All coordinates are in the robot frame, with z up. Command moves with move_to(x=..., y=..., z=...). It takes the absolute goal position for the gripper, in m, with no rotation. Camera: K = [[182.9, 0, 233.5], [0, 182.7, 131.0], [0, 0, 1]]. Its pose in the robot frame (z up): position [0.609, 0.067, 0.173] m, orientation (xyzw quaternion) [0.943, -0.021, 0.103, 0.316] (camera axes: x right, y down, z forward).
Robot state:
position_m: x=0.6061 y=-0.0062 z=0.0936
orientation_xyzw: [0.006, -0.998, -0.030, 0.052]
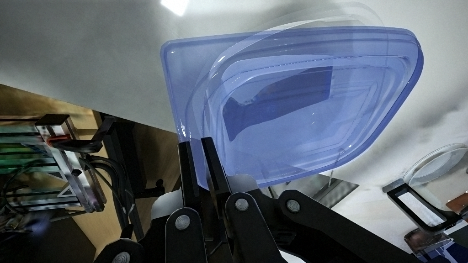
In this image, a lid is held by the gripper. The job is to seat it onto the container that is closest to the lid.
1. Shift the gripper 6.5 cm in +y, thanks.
move_to(x=0.6061, y=0.0588, z=0.0936)
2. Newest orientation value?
[0.006, -0.998, -0.030, 0.052]
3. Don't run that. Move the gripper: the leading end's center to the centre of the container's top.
move_to(x=0.6221, y=-0.0209, z=0.0841)
